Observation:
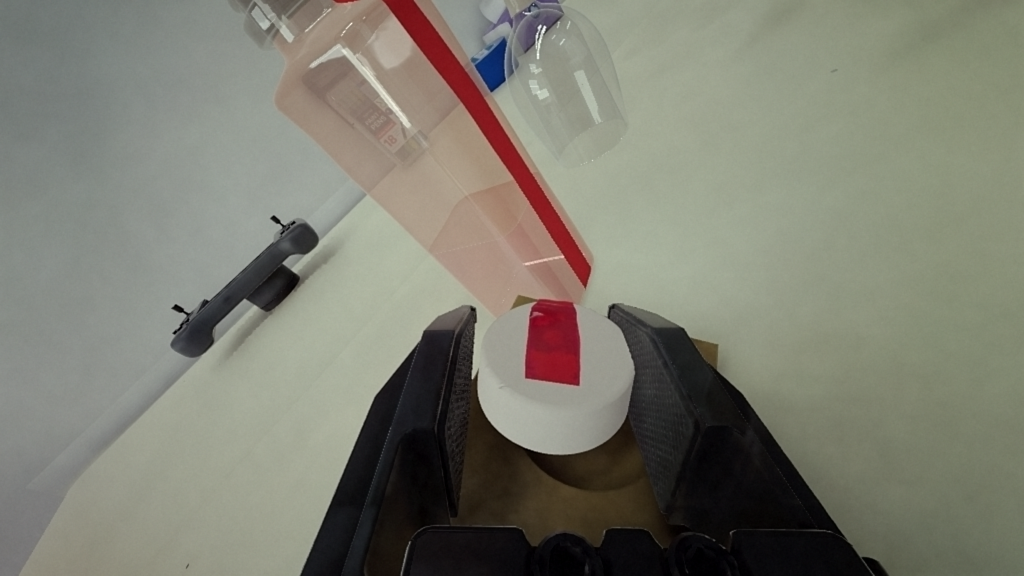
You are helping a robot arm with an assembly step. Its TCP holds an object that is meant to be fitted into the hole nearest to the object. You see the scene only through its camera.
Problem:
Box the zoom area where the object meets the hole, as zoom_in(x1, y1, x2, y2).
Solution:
zoom_in(380, 136, 820, 576)
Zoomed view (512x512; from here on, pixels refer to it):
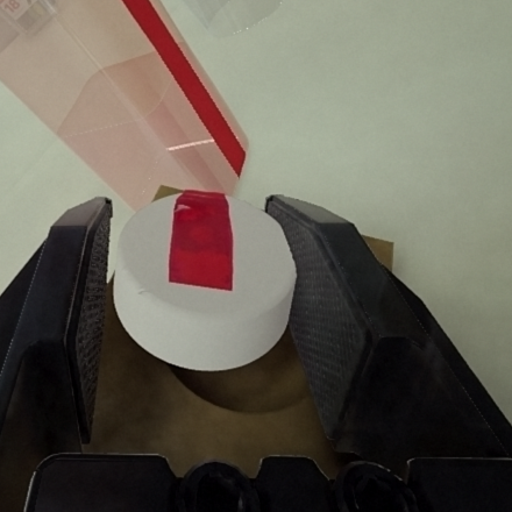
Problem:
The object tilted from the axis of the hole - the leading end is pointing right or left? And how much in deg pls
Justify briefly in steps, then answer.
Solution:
Leading end at (201, 288)
10 mm back along its center line: (204, 258)
If it were straight, that would be at (200, 265)
The difference has a component of 3.4 px right
At about 4.65 px/mm, that's 3.4 / 4.65 = 0.7 mm
Its rear end leans asin(0.7 / 10) = 4° that way, so its leading end points left
=> 4° left
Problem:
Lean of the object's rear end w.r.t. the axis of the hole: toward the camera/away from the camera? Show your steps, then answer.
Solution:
If it were straight, the object would be seen about 29° from end-on
It's seen about 40° from end-on
Its rear end leans 40 - 29 = 11° away from the camera, so its leading end points toward the camera
=> Away
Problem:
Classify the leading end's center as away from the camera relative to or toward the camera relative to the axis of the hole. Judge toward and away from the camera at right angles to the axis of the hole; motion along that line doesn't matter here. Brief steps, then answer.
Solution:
Leading end at (201, 288), hole at (242, 313)
Gap along the axis ≈ 4.4 mm
Pushed straight in, it lands at (201, 297)
Its miss has a component of 11.8 px away from the camera
Scale that way ≈ 3.95 px/mm
Offset = 11.8 / 3.95 = 3.0 mm
=> Away
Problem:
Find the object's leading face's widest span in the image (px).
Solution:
177
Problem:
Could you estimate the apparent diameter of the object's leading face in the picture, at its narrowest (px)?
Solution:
139
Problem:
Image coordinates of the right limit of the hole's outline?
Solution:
(338, 323)
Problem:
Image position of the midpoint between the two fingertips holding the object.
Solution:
(198, 202)
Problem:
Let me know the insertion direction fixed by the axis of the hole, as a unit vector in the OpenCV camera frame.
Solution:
[0.09, 0.69, 0.72]
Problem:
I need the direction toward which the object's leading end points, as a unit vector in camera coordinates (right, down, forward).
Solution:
[-0.01, 0.81, 0.58]
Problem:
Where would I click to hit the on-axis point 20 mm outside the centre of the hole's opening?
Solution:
(248, 267)
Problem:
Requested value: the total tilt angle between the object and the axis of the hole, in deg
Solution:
12
